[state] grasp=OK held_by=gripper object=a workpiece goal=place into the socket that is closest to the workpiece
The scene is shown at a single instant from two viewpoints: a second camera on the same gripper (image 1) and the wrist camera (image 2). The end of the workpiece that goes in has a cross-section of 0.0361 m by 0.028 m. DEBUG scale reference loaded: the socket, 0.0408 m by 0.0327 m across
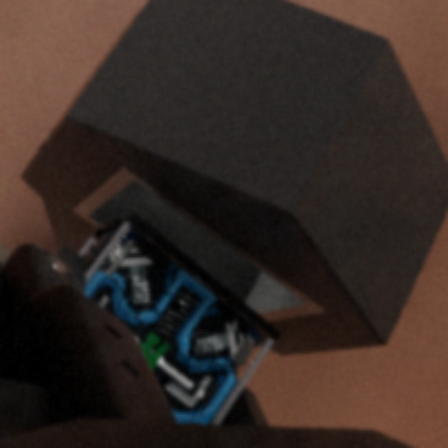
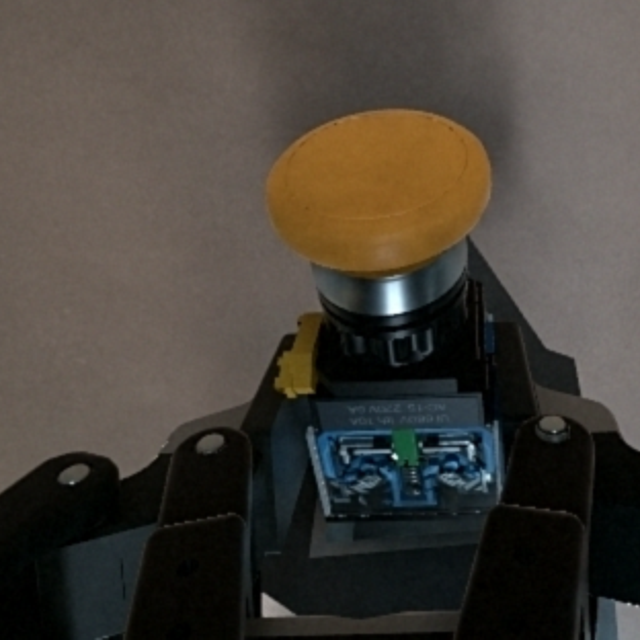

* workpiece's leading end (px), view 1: [183, 277]
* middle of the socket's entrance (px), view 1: [190, 257]
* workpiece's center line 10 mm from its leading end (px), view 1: [154, 318]
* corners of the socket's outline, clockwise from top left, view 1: [87, 216], [133, 180], [307, 303], [236, 318]
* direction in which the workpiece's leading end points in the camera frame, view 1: [0.54, -0.79, 0.28]
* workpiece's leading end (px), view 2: [418, 456]
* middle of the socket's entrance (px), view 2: [423, 456]
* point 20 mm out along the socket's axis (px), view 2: [407, 401]
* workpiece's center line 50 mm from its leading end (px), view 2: [393, 280]
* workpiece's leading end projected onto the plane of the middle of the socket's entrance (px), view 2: [422, 470]
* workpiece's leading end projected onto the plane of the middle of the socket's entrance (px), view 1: [197, 255]
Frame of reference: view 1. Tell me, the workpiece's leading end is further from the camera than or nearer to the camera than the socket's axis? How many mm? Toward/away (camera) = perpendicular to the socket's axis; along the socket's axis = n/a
nearer, 3.0 mm
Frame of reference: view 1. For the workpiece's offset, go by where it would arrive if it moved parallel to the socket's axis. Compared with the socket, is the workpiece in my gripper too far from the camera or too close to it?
It's too close to the camera.
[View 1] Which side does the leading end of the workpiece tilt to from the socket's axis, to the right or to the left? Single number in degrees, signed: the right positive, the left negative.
5
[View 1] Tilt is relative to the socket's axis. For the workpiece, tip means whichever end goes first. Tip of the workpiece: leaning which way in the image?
Right
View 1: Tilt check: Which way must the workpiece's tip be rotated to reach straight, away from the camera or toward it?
The tip must be rotated 3° away from the camera.
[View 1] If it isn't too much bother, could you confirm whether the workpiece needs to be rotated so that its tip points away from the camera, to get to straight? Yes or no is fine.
Yes
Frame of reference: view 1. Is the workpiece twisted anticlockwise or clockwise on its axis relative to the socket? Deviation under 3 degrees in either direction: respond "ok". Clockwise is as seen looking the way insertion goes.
ok
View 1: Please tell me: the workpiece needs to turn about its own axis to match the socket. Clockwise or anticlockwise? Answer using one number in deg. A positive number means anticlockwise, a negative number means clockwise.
1
